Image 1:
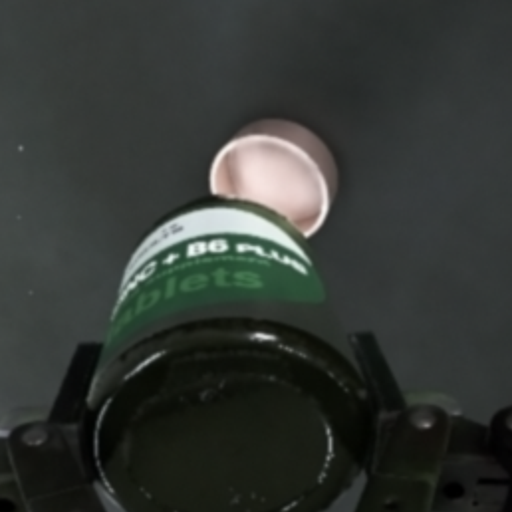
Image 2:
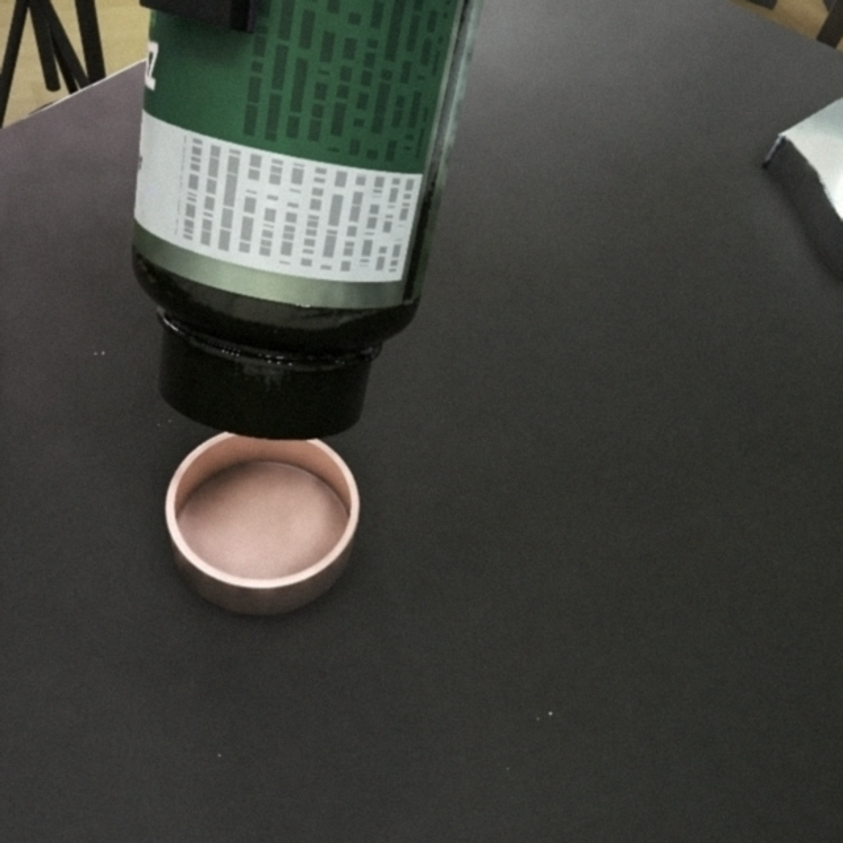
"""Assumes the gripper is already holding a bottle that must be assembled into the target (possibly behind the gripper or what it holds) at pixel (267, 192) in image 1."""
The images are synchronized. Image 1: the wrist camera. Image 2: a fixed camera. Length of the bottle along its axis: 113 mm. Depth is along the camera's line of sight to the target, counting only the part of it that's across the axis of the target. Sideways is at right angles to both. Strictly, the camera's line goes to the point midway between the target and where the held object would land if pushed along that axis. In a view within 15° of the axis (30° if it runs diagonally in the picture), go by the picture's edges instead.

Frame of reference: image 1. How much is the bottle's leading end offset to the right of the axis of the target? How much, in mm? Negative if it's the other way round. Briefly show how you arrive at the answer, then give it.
Leading end at (221,255), target at (267,192)
Gap along the axis ≈ 47.3 mm
Pushed straight in, it lands at (266,191)
Its miss has a component of 1.2 px to the left
Scale that way ≈ 2.35 px/mm
Offset = 1.2 / 2.35 = 0.5 mm
=> -0.5
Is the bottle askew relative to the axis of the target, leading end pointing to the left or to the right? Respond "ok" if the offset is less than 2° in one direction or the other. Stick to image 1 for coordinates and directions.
left
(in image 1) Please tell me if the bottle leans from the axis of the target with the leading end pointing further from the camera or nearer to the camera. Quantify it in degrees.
25° further
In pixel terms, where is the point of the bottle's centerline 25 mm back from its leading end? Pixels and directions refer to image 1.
(222,284)
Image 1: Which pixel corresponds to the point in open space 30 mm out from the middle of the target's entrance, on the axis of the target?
(240,230)
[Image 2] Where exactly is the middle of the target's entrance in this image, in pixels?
(264,501)
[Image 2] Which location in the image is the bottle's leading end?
(262,395)
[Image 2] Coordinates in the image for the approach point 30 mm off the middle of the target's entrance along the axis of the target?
(264,438)
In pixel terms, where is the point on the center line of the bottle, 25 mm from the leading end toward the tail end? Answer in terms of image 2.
(277,295)
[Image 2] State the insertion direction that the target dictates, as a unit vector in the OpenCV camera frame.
[-0.14, 0.61, 0.78]
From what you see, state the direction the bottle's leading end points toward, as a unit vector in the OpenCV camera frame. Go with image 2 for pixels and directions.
[-0.20, 0.90, 0.39]
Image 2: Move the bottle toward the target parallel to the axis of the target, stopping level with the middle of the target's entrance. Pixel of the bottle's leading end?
(262,501)
